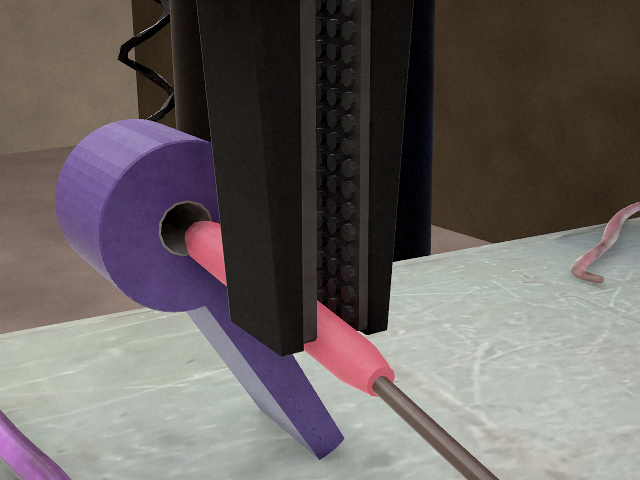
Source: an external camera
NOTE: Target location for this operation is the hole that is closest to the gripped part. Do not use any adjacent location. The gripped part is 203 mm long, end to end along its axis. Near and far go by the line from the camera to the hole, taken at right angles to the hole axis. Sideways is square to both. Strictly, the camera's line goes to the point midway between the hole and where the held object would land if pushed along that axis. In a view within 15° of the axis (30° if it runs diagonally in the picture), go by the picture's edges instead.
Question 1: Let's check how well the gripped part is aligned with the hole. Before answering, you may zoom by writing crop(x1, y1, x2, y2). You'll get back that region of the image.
crop(120, 170, 240, 290)
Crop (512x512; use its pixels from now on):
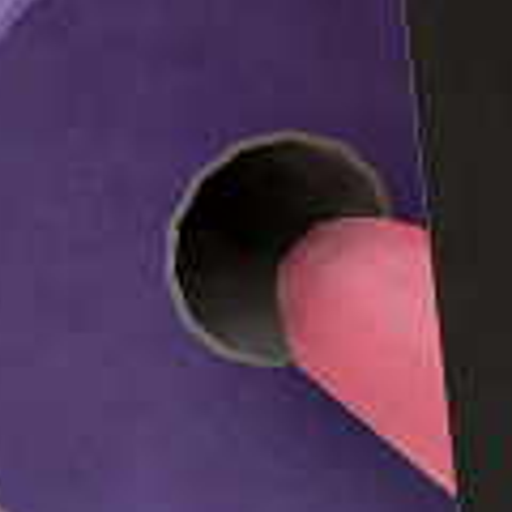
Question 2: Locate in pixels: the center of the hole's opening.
(282, 248)
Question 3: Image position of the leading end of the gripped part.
(335, 277)
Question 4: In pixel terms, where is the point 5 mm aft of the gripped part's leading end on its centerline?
(375, 311)
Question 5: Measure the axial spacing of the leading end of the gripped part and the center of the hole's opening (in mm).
1.4 mm
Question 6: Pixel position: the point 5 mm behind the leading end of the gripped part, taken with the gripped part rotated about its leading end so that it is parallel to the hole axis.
(372, 299)
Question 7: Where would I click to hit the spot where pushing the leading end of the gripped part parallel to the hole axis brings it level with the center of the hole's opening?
(325, 271)
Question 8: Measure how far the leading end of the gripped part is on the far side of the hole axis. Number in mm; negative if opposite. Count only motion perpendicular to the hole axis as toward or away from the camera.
2.9
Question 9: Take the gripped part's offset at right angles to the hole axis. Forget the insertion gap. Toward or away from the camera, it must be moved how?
Toward the camera
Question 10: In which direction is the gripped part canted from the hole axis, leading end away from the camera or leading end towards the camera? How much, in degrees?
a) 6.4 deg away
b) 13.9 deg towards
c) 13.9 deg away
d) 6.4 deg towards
d
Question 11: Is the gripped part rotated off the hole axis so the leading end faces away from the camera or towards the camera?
towards
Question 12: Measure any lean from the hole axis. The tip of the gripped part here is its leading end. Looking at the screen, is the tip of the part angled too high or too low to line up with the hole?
Too high
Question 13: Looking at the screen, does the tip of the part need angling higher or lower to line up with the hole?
Lower
